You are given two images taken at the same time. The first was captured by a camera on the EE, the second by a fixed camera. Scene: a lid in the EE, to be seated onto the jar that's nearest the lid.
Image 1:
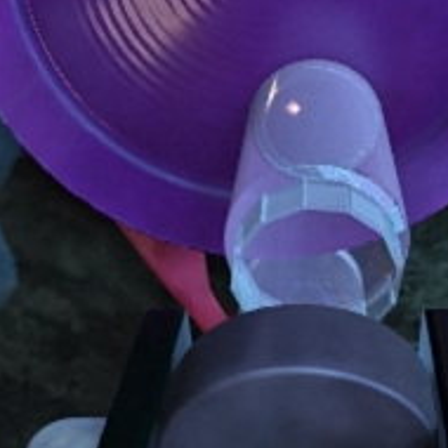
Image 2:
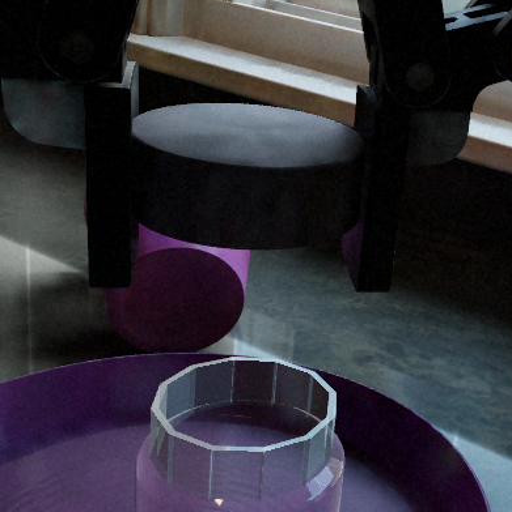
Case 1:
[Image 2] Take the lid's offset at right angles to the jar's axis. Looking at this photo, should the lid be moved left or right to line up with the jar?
It should be moved right.
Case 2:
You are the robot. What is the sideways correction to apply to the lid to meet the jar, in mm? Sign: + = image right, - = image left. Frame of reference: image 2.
+2.4 mm
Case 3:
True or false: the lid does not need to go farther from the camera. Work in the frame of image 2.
True
